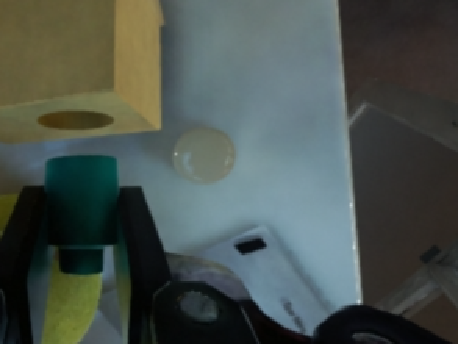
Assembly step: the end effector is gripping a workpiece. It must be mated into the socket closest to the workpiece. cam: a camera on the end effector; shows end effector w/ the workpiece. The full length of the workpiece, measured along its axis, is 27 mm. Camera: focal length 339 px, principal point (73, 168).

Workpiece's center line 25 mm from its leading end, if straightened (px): (78, 262)
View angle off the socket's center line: 75°
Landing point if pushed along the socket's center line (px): (81, 119)
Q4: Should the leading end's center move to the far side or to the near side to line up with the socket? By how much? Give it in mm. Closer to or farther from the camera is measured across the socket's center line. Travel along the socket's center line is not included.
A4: Far side, 2 mm
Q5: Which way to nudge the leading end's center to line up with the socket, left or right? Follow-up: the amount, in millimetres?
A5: Left, 2 mm
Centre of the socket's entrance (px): (74, 121)
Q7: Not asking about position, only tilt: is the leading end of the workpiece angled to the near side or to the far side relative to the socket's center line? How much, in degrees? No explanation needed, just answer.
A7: 0°
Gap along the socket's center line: 10 mm
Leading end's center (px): (81, 159)
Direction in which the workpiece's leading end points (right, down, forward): [0.00, -0.99, 0.12]
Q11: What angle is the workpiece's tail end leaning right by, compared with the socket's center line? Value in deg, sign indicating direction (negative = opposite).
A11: +1
